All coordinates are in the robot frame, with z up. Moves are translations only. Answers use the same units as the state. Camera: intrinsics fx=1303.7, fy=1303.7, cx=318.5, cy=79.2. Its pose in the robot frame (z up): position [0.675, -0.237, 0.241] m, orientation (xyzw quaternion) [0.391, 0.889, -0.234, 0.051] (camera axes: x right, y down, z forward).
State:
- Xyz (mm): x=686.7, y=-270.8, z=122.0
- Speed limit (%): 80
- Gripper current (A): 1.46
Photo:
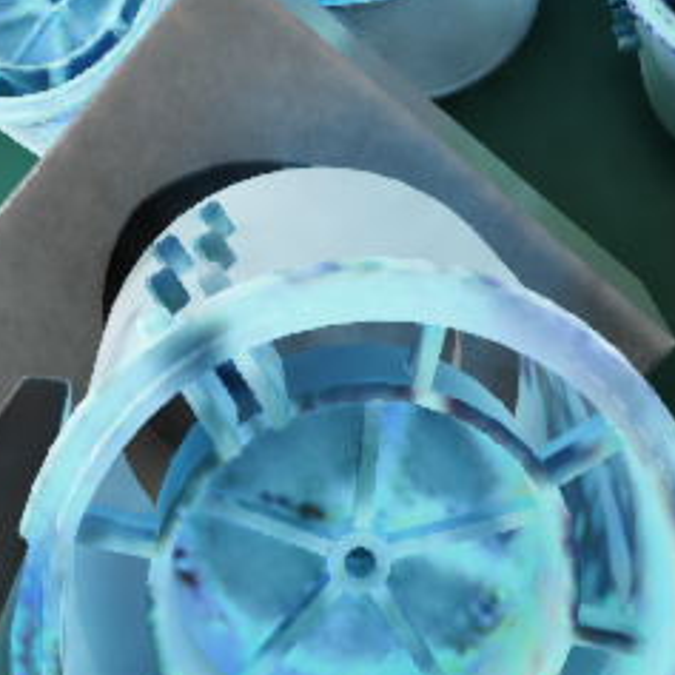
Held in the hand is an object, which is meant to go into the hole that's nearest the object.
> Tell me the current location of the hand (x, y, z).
x=686.7, y=-270.8, z=122.0

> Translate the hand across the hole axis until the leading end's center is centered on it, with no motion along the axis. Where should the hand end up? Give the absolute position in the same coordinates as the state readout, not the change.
x=696.7, y=-274.7, z=121.4

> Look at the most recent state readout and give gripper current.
1.46 A
